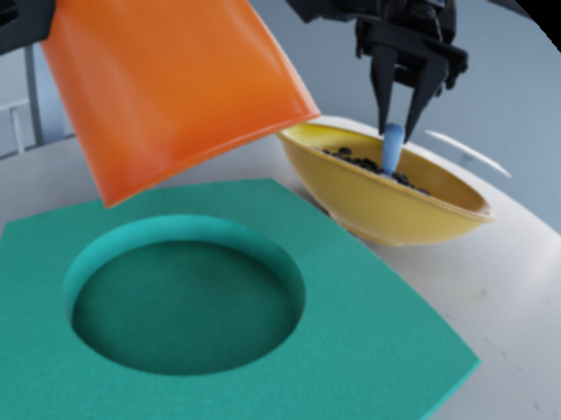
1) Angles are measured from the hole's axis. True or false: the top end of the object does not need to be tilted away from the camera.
True

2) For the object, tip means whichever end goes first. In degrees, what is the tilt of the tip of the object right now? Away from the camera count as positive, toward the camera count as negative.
-17.7°

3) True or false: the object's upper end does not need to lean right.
false

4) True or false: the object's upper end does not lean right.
true

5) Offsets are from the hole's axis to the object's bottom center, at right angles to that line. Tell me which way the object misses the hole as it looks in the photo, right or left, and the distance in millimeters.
Right, 6.8 millimeters

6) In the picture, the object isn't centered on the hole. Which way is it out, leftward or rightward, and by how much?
Rightward, 6.8 mm

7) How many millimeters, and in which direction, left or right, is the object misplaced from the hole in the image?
6.8 mm, right

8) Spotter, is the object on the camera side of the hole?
No
